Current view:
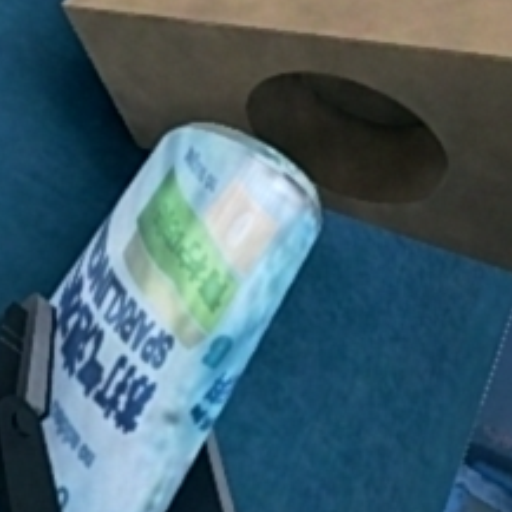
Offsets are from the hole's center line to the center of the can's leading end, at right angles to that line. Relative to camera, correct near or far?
Near
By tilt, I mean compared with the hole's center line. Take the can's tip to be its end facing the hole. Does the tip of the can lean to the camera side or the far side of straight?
It leans to the camera side, by 6°.
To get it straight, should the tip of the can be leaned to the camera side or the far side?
Lean it 6° to the far side.
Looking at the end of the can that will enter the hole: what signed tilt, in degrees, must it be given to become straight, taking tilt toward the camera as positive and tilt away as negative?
-6°
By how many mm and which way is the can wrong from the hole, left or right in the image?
18.1 mm left
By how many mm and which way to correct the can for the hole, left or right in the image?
18.1 mm right
